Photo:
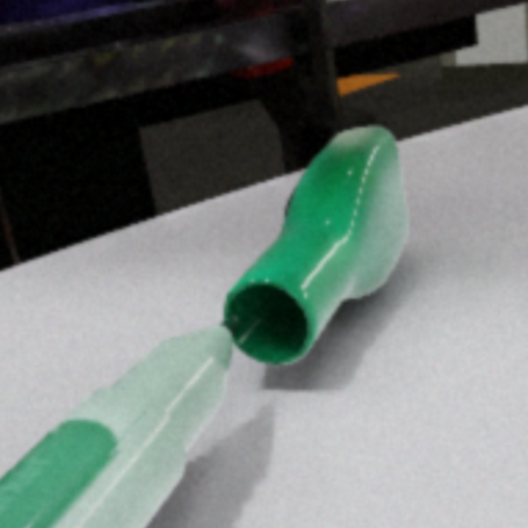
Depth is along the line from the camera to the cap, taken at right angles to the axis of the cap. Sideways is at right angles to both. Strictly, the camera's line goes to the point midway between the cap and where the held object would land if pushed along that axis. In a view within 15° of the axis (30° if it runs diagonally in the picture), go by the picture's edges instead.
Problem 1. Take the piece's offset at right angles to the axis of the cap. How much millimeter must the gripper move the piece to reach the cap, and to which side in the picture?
3 mm to the right
